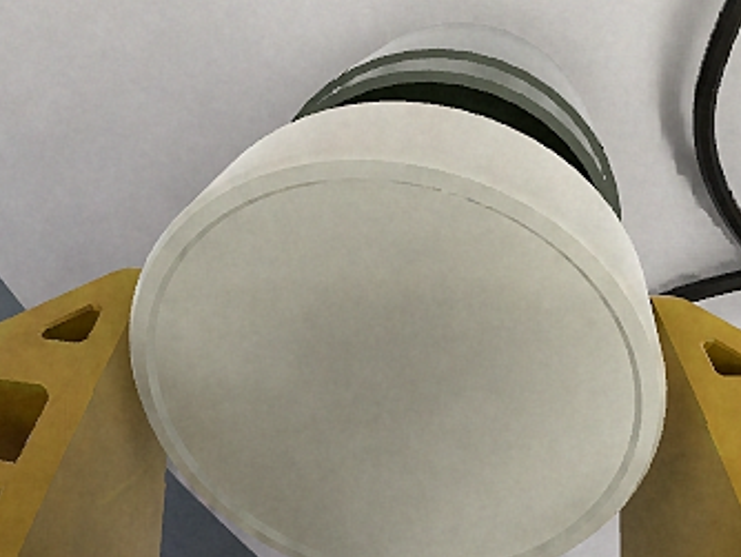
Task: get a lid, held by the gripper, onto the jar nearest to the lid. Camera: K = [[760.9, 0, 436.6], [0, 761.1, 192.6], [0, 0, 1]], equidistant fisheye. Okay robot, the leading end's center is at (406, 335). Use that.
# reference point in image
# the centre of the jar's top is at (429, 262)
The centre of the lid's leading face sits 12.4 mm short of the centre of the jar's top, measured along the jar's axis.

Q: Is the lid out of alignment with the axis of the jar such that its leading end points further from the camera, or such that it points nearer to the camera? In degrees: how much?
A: nearer, 5 degrees
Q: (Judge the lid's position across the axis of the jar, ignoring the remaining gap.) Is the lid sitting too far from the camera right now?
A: Yes
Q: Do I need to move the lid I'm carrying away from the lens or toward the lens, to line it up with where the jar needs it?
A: I need to move it toward the lens.
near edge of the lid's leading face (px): (472, 111)
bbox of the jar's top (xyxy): [245, 70, 621, 421]
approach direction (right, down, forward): [0.10, -0.30, 0.95]
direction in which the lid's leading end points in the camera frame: [0.13, -0.38, 0.92]
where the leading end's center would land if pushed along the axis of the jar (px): (419, 289)
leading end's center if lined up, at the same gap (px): (416, 305)
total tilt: 5 degrees
